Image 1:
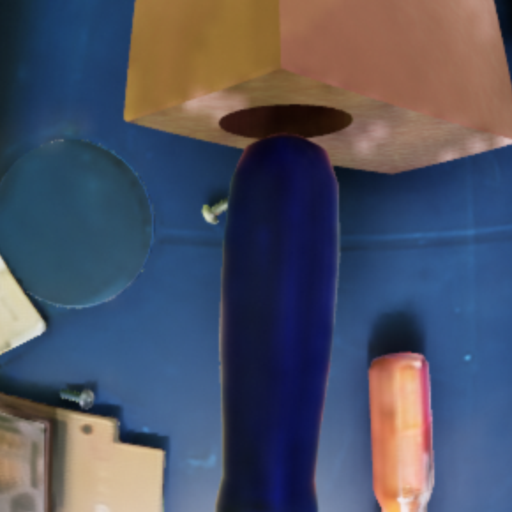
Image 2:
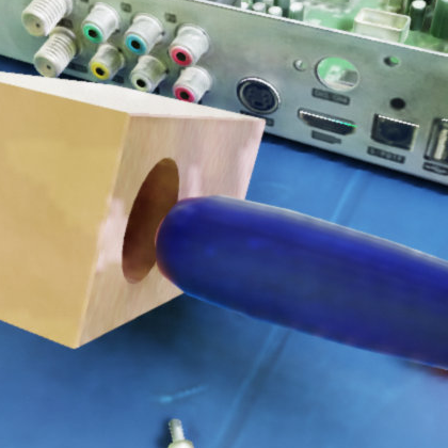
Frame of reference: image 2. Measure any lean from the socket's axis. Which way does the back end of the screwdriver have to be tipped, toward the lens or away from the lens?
Away from the lens
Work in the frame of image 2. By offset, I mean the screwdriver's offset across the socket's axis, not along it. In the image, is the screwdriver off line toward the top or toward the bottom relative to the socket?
Toward the bottom
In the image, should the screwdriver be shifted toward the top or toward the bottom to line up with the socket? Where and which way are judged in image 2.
Toward the top
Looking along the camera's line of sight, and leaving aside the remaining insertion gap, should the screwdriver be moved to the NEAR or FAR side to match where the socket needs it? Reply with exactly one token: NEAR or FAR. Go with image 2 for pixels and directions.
NEAR
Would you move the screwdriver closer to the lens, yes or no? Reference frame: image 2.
Yes
